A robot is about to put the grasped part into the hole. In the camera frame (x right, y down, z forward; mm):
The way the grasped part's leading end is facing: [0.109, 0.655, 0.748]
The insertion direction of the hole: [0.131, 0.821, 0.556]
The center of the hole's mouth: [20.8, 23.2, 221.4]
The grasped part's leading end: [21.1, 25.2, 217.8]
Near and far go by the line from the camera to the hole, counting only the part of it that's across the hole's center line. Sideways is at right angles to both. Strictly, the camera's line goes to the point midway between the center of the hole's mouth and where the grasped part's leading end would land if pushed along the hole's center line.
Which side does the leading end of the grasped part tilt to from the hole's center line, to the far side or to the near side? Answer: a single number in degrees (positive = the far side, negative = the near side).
+15

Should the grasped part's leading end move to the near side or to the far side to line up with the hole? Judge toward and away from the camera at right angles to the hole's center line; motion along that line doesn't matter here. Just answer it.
far side

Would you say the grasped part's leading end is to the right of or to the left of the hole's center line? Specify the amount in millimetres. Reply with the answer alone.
right, 0.5 mm

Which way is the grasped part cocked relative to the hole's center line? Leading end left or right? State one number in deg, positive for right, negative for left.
-1
